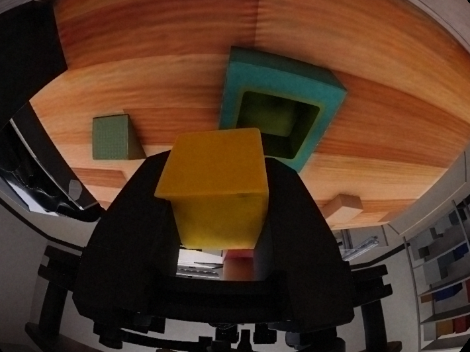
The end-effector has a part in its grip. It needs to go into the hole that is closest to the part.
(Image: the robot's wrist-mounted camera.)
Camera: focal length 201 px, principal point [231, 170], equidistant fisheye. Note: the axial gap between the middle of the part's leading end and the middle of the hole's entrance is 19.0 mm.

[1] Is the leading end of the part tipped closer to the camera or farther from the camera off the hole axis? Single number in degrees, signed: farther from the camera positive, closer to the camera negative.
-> 8

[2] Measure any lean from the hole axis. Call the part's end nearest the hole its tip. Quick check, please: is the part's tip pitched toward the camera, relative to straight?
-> No

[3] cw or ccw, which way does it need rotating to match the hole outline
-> cw

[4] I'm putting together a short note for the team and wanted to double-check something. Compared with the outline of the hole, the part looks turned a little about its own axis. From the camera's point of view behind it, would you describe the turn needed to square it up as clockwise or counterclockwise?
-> Clockwise

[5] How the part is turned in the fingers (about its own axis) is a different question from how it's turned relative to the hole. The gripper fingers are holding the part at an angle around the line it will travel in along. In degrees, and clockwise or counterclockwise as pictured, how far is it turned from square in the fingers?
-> 11 degrees, counterclockwise

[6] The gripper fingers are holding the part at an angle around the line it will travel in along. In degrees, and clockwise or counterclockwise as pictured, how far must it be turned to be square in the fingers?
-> 11 degrees, clockwise

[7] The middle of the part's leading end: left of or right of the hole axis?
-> left

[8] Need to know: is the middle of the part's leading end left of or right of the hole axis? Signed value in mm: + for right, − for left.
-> -21

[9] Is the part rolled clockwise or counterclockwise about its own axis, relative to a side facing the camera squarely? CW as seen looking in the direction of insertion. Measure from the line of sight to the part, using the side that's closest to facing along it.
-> counterclockwise

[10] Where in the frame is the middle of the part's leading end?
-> [222, 162]

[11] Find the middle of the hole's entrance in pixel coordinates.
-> [273, 129]

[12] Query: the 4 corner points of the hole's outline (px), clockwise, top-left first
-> [244, 90], [321, 107], [293, 159], [230, 150]

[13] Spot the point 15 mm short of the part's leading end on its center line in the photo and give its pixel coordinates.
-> [219, 191]

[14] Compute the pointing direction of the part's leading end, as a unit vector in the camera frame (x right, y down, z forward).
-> [0.03, -0.68, 0.73]

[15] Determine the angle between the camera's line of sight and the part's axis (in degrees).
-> 40

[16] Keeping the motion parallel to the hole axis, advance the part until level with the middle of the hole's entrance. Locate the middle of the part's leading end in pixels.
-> [225, 130]

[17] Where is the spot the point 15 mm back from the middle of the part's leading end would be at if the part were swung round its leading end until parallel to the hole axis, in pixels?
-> [219, 195]
